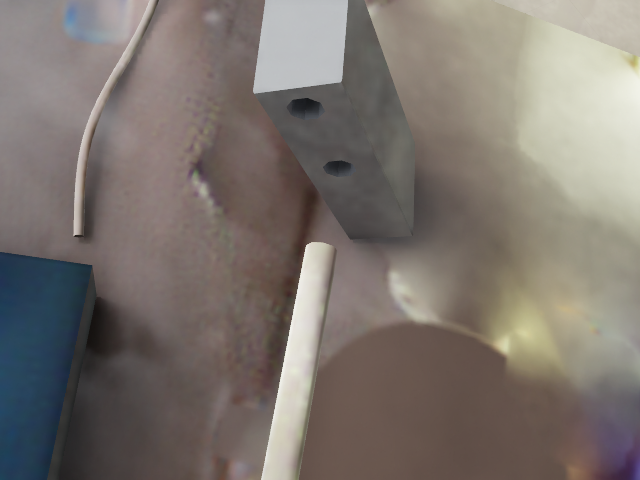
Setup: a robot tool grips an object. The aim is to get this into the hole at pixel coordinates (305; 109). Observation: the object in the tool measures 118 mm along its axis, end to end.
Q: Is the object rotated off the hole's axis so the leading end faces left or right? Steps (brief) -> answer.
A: Leading end at (322, 248)
30 mm back along its center line: (289, 424)
If it were straight, that would be at (307, 426)
The difference has a component of 17.9 px left
At about 6.44 px/mm, that's 17.9 / 6.44 = 2.8 mm
Its tail end leans asin(2.8 / 30) = 5° that way, so its leading end points right
Answer: right
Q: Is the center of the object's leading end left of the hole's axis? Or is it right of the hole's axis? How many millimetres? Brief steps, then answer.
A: Leading end at (322, 248), hole at (305, 109)
Gap along the axis ≈ 33.6 mm
Pushed straight in, it lands at (334, 87)
Its miss has a component of 27.1 px right
Scale that way ≈ 5.08 px/mm
Offset = 27.1 / 5.08 = 5.3 mm
Answer: right, 5.3 mm
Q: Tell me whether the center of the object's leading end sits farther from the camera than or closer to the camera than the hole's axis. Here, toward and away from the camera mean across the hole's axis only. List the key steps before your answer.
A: Leading end at (322, 248), hole at (305, 109)
Gap along the axis ≈ 33.6 mm
Pushed straight in, it lands at (334, 87)
Its miss has a component of 24.5 px closer to the camera
Scale that way ≈ 2.97 px/mm
Offset = 24.5 / 2.97 = 8.2 mm
Answer: closer
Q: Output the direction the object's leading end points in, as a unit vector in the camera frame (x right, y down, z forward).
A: [0.17, -0.91, 0.38]
